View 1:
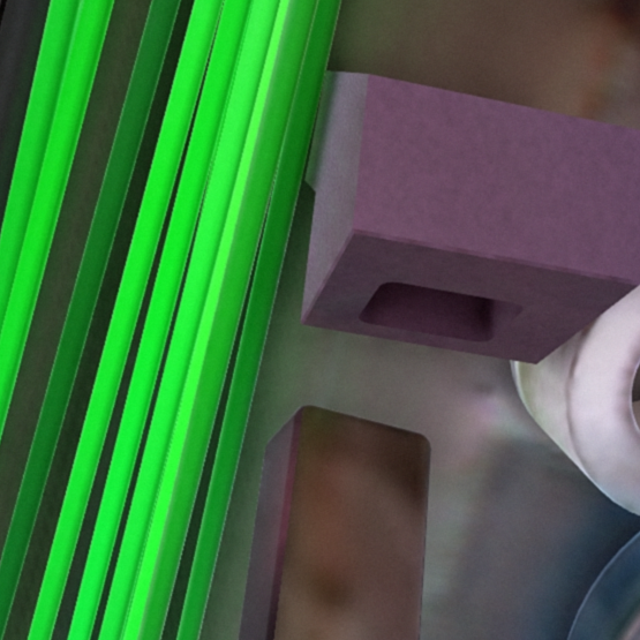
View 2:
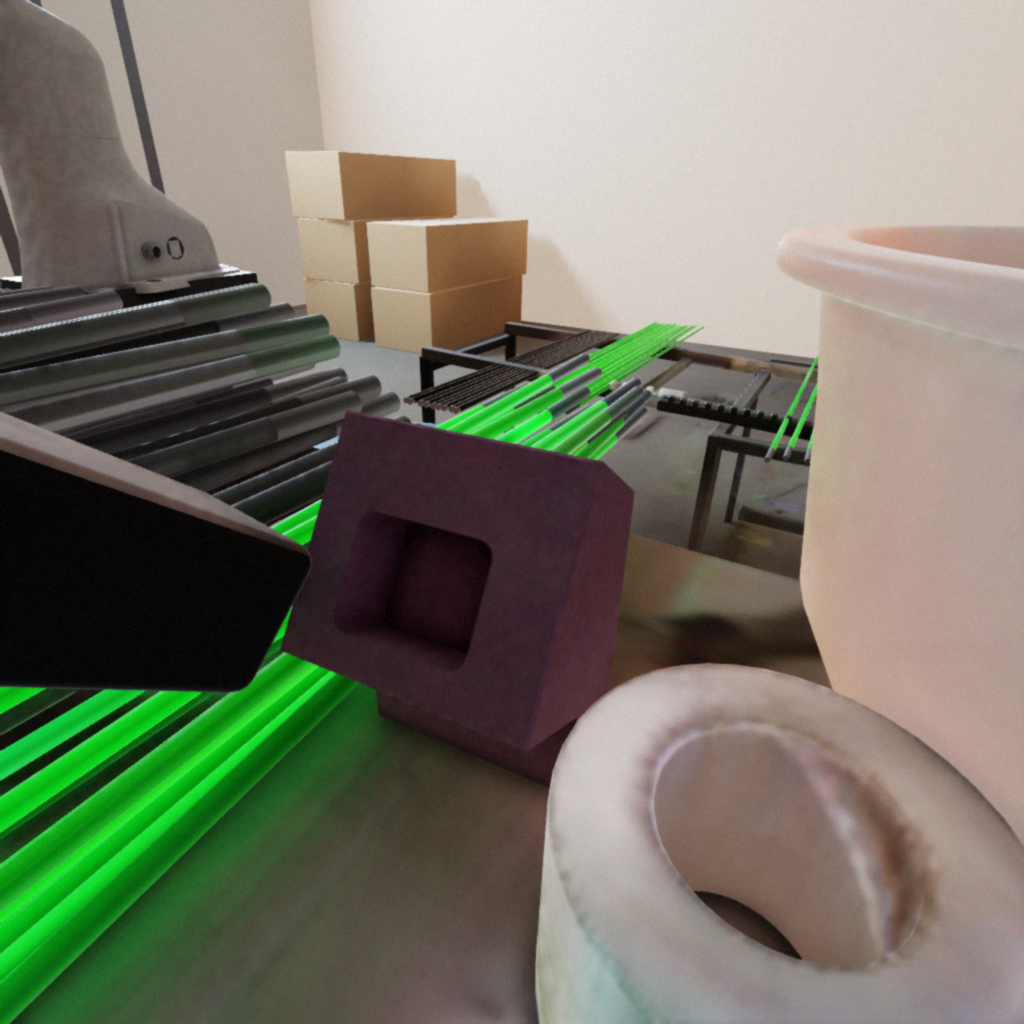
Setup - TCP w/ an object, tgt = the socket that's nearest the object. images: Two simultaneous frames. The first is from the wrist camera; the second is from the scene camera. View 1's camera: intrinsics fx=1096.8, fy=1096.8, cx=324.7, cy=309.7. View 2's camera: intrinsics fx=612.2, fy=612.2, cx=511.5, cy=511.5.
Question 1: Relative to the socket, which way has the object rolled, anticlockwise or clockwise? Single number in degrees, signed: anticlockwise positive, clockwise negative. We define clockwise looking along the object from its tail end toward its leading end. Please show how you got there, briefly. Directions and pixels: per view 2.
Across its leading end, its midline runs from (194, 653) to (263, 525)
Matched to the socket, that would run from (201, 657) to (256, 522)
So it's rolled about 8° clockwise
Answer: -8

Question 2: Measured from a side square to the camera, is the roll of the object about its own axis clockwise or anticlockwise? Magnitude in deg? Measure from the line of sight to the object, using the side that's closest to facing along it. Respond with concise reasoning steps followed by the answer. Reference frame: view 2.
Across its leading end, its midline runs from (194, 653) to (263, 525)
Square to the camera, that would run from (206, 659) to (251, 520)
So it's rolled about 14° clockwise
Answer: Clockwise, 14°

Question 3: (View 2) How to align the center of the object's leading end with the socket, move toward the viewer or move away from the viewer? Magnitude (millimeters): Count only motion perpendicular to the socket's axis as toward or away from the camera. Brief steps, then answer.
View 2: leading end at (229, 588), socket at (409, 587)
View 1: leading end at (347, 434), socket at (438, 313)
Let g be the gap along the axis, d the offset away from view 2's camera, and s the offset downward in view 2
s ≈ 0.8 mm
In view 2 it looks 26.3 mm out along the axis: 0.5 g + 0.86 d - 0.01 s = 26.3
In view 1 it looks 24.1 mm out along the axis: 0.93 g - 0.01 d + 0.37 s = 24.1
Solving: g = 25.8 mm, d = 15.6 mm
Answer: Toward, 15.6 mm

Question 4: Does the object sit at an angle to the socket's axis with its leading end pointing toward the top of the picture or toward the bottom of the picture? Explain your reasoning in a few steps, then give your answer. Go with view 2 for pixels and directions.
Leading end at (229, 588)
20 mm back along its center line: (102, 559)
If it were straight, that would be at (97, 586)
The difference has a component of 26.4 px toward the top of the picture
At about 8.49 px/mm, that's 26.4 / 8.49 = 3.1 mm
Its tail end leans asin(3.1 / 20) = 9° that way, so its leading end points toward the bottom of the picture
Answer: Down
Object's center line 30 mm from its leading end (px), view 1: (332, 590)
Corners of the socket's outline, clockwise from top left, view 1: (383, 279), (528, 305), (486, 343), (355, 321)
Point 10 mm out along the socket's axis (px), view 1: (435, 361)
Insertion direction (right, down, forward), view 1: [0.10, -0.93, 0.36]
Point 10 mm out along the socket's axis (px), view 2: (377, 586)
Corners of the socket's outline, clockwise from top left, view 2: (362, 507), (496, 544), (460, 677), (329, 627)
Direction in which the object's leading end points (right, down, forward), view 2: [0.34, 0.28, 0.90]
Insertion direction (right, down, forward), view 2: [0.36, 0.13, 0.93]
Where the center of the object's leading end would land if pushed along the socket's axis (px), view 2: (336, 590)
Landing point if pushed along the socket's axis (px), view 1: (360, 309)
